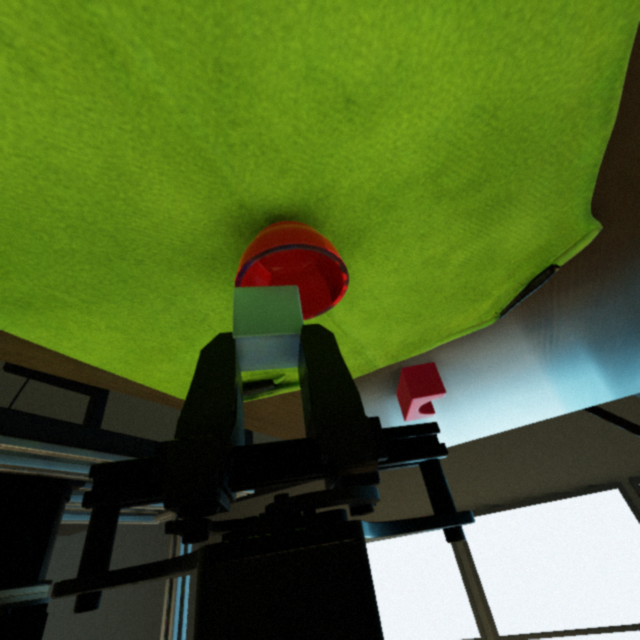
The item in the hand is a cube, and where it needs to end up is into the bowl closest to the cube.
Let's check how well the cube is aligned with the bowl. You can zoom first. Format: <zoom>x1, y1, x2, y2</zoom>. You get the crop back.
<zoom>120, 180, 370, 430</zoom>
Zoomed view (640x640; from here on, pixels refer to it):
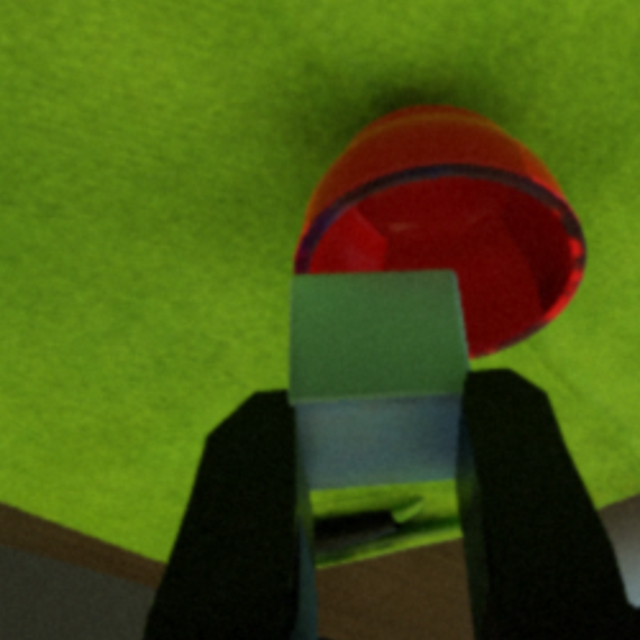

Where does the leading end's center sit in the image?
[375, 320]

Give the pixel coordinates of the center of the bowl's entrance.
[443, 279]

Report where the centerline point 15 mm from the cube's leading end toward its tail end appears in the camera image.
[381, 397]

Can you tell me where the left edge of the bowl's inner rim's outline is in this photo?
[310, 291]

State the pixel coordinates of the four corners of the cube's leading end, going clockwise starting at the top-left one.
[289, 271], [456, 266], [449, 361], [303, 369]

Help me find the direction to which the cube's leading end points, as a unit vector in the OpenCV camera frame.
[-0.15, -0.78, 0.60]

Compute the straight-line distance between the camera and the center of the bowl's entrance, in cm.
13.8 cm

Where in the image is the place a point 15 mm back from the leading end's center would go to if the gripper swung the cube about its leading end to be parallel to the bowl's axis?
[381, 398]

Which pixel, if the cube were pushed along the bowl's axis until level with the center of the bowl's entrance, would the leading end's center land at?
[373, 292]

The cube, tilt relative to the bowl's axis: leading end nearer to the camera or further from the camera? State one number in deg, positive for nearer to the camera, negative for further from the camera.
-2

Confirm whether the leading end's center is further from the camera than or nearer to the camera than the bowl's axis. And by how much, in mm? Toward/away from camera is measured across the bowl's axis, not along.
1.8 mm further

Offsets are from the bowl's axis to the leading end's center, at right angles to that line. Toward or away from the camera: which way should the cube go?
Toward the camera
